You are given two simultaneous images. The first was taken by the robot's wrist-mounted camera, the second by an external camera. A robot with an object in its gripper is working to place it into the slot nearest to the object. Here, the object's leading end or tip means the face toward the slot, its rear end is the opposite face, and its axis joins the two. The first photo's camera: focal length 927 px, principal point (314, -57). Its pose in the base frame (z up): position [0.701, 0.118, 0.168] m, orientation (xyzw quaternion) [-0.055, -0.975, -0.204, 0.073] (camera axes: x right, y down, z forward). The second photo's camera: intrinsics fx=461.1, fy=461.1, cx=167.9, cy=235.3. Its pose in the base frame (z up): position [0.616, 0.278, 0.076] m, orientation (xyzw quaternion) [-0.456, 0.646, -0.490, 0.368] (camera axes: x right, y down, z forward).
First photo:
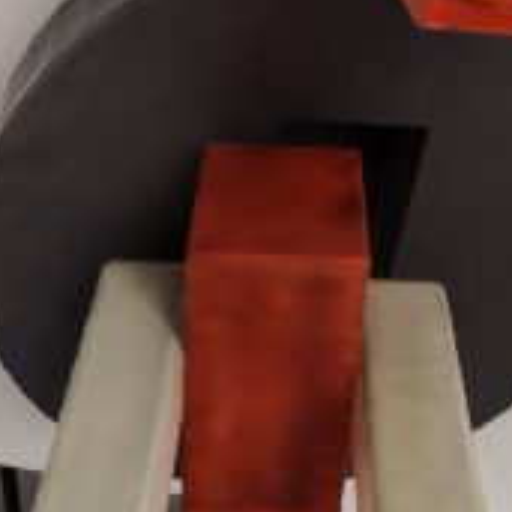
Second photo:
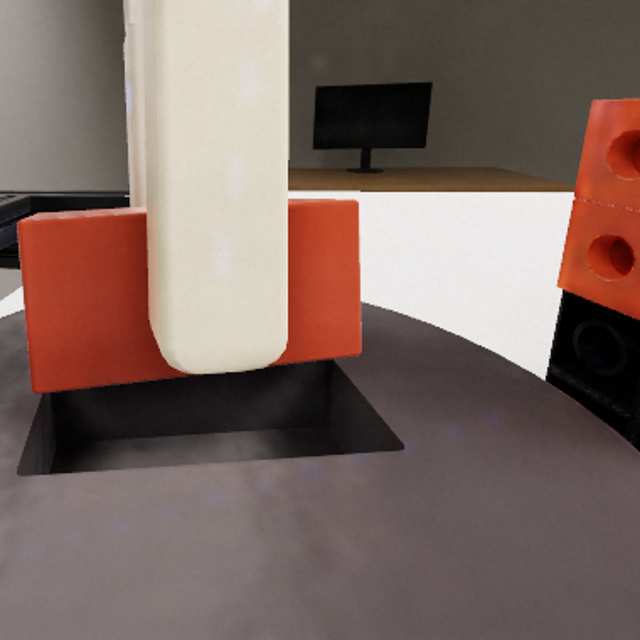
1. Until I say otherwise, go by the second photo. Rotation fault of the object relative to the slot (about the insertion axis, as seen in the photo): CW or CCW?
CCW

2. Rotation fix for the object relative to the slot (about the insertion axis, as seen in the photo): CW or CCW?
CW

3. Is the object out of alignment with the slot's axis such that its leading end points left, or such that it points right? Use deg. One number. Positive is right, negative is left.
2

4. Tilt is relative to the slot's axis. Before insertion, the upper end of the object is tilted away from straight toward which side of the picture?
Left

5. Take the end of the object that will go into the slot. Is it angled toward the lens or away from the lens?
Toward the lens

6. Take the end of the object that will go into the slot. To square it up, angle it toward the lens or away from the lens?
Away from the lens

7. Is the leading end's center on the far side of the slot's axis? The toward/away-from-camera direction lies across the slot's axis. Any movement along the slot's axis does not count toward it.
yes

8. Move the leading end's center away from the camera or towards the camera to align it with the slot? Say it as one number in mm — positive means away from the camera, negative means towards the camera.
-11.2

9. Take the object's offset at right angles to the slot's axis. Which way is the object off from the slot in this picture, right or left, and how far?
Left, 2.3 mm

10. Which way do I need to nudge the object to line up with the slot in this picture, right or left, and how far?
Right, 2.3 mm

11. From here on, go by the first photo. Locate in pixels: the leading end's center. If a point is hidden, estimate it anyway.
(274, 274)

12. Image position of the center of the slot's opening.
(326, 251)

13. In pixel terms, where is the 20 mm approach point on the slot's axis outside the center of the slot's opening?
(346, 328)

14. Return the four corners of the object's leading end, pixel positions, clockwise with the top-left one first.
(204, 139), (360, 148), (334, 392), (197, 386)

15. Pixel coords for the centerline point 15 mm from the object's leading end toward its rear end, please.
(271, 334)

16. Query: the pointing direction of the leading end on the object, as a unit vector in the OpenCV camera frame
[-0.01, -0.38, 0.92]

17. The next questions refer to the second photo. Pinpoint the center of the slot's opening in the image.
(202, 405)

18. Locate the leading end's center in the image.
(189, 348)

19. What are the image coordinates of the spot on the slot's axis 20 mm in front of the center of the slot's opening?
(201, 304)

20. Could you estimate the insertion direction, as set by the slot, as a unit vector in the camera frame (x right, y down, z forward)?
[0.03, 0.97, 0.25]

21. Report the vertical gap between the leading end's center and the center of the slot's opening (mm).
5.6

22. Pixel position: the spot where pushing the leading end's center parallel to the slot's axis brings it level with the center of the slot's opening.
(190, 373)

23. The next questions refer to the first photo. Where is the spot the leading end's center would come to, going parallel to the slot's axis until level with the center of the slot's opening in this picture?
(270, 254)

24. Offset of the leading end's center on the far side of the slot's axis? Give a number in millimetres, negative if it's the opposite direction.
-2.8
